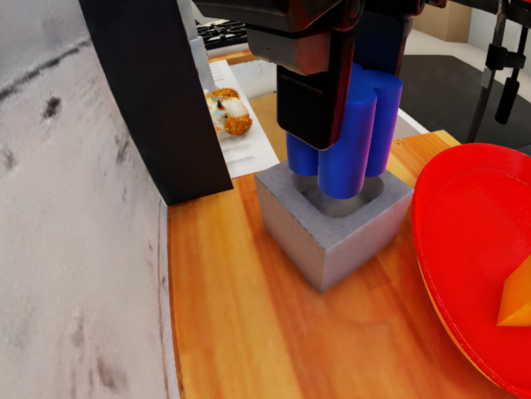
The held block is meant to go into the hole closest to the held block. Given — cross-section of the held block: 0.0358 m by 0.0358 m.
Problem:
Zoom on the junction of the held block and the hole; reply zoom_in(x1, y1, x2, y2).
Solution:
zoom_in(230, 130, 390, 290)
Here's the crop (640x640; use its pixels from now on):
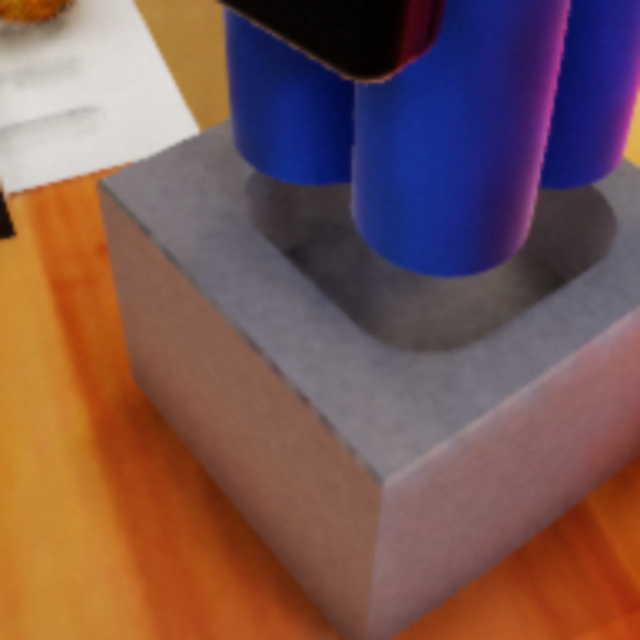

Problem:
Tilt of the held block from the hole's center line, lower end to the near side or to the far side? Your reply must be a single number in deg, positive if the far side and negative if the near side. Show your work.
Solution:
Lower end at [430, 132]
10 mm back along its center line: [437, 56]
If it were straight, that would be at [435, 54]
The difference has a component of 1.0 px to the near side
At about 5.45 px/mm, that's 1.0 / 5.45 = 0.2 mm
Its tail end leans asin(0.2 / 10) = 1° that way, so its lower end points to the far side
So: 1

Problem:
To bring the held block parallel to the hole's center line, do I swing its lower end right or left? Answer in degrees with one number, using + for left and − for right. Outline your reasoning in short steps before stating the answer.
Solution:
Lower end at [430, 132]
10 mm back along its center line: [437, 56]
If it were straight, that would be at [435, 54]
The difference has a component of 1.4 px right
At about 9.77 px/mm, that's 1.4 / 9.77 = 0.1 mm
Its tail end leans asin(0.1 / 10) = 1° that way, so its lower end points left
So: -1

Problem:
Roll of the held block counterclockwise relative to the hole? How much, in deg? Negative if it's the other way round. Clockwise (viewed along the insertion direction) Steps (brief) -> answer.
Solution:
Across its lower end, its midline runs from [313, 62] to [564, 215]
Matched to the hole, that would run from [327, 54] to [549, 225]
So it's rolled about 7° counterclockwise
So: 7

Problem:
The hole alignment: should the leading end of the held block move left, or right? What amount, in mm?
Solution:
Right, 0.7 mm

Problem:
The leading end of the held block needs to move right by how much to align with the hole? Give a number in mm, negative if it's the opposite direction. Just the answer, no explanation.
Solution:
0.7

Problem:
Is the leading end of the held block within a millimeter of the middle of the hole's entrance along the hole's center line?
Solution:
No

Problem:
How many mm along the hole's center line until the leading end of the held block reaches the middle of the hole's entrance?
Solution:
11.1 mm

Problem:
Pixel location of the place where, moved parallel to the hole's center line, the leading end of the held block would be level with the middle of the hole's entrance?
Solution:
[424, 209]

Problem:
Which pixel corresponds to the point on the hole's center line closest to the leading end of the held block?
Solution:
[437, 129]
